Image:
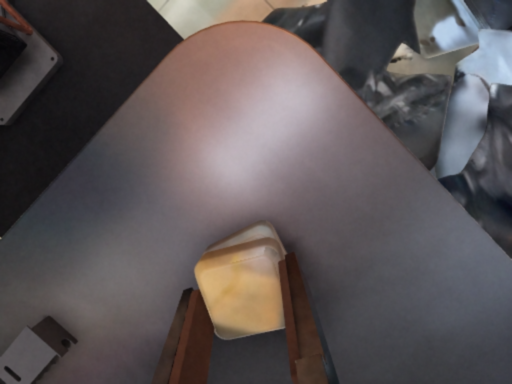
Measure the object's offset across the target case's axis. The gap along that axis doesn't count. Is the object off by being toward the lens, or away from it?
Away from the lens, 1.7 mm.

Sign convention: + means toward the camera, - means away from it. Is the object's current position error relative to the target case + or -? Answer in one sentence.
The error is -.

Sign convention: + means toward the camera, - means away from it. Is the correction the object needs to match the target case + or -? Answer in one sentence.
The correction is +.

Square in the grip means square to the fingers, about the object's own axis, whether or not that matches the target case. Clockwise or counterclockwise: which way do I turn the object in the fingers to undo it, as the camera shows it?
counterclockwise

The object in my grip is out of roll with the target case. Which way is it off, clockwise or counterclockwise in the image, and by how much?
Clockwise, by 11°.
